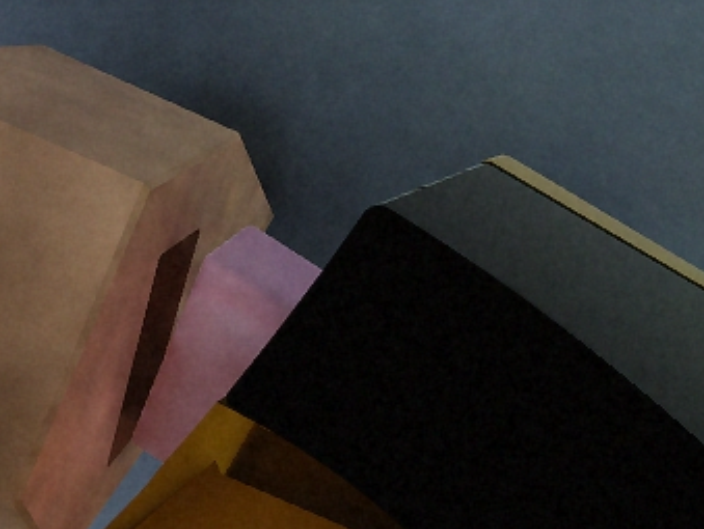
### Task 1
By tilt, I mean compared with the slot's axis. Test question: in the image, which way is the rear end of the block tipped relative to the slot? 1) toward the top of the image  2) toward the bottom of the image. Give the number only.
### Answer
2
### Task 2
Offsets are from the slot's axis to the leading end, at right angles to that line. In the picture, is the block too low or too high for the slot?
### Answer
It's too high in the picture.
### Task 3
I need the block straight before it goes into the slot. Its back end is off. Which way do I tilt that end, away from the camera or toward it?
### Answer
Away from the camera.
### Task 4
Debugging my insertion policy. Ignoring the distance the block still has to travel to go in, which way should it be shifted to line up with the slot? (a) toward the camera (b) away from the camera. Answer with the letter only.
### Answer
b
